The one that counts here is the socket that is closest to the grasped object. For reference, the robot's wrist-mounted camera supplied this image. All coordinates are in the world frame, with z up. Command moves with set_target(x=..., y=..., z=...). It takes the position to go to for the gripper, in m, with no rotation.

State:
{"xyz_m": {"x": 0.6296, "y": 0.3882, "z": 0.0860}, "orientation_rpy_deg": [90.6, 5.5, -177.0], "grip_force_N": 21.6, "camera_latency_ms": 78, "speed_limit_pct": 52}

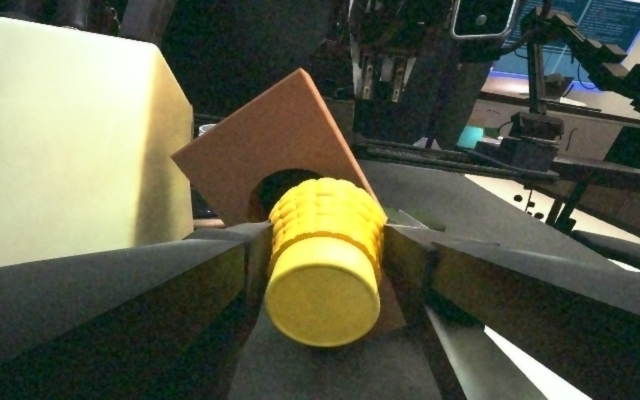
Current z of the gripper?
0.0860
